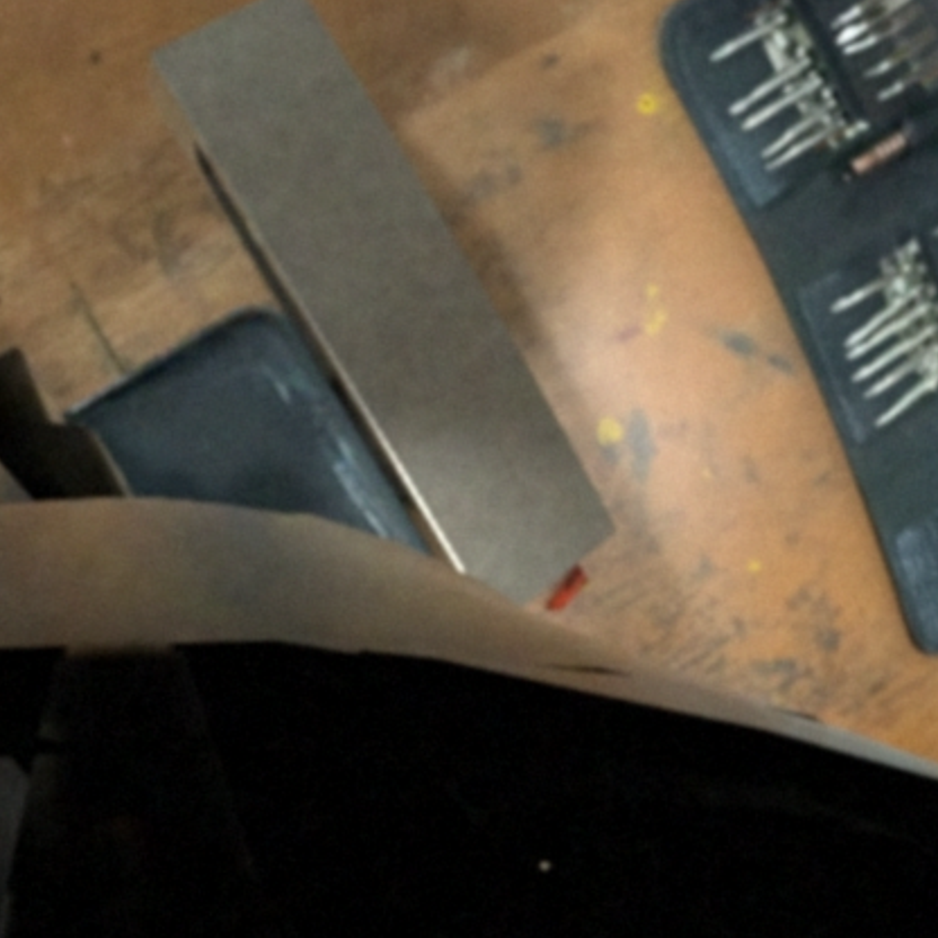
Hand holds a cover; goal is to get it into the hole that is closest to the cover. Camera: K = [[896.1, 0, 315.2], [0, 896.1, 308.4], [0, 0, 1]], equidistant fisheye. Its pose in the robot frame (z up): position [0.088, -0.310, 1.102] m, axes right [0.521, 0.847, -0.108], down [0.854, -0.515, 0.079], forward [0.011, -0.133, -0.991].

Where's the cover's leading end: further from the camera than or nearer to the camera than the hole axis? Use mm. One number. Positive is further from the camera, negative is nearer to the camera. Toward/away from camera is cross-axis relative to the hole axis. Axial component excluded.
-5
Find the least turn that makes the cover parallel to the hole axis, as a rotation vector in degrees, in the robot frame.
[0, 0, 0]
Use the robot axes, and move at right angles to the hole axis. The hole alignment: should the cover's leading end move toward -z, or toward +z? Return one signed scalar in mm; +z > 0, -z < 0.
-8
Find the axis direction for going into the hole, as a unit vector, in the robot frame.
[0.00, 0.93, -0.38]
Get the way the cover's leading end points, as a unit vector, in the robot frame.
[0.00, 0.93, -0.38]
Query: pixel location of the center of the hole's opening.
[302, 330]
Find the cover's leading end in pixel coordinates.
[376, 467]
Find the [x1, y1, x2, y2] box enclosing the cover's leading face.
[283, 314, 467, 611]
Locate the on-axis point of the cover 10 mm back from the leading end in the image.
[333, 496]
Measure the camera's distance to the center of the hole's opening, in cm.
17.7 cm
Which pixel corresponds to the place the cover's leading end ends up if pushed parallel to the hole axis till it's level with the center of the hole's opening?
[392, 457]
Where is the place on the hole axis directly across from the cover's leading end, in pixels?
[287, 339]
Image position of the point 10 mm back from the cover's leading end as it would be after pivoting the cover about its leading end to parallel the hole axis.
[333, 496]
